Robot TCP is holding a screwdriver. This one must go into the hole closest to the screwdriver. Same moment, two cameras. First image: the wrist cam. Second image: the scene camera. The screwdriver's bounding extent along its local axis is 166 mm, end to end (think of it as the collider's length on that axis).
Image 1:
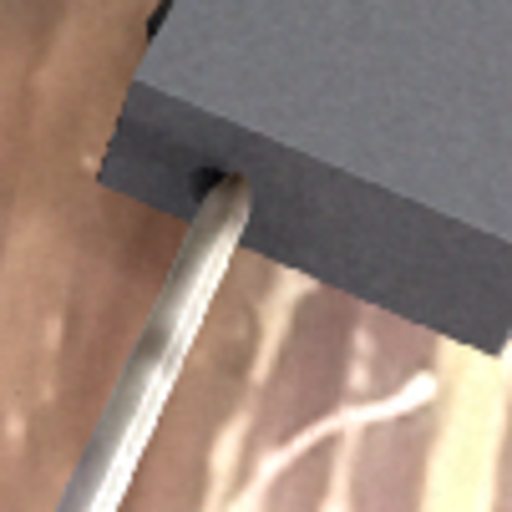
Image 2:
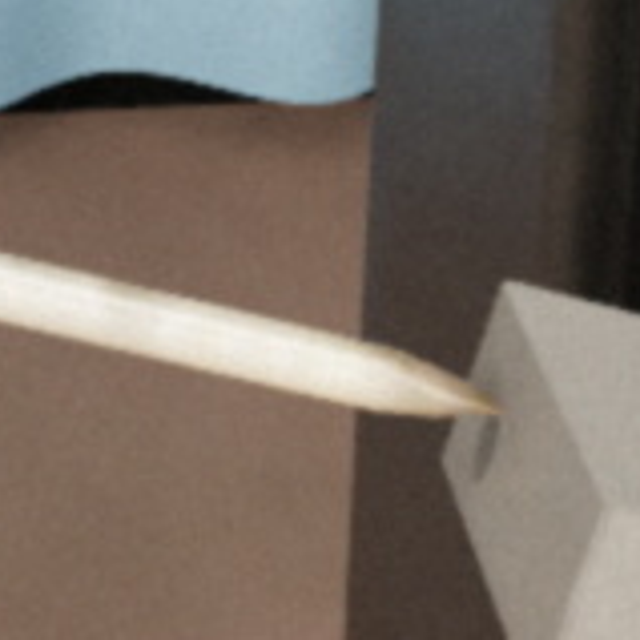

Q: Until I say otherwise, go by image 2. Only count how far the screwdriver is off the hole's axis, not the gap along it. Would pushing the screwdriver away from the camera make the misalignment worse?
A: No
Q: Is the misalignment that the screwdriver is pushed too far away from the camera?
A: No
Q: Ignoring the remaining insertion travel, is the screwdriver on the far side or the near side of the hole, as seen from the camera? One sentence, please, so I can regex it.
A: It is on the near side.
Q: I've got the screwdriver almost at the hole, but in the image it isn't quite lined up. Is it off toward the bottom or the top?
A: top
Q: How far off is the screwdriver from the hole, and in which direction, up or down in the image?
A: 3.1 mm up
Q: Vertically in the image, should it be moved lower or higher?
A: Lower
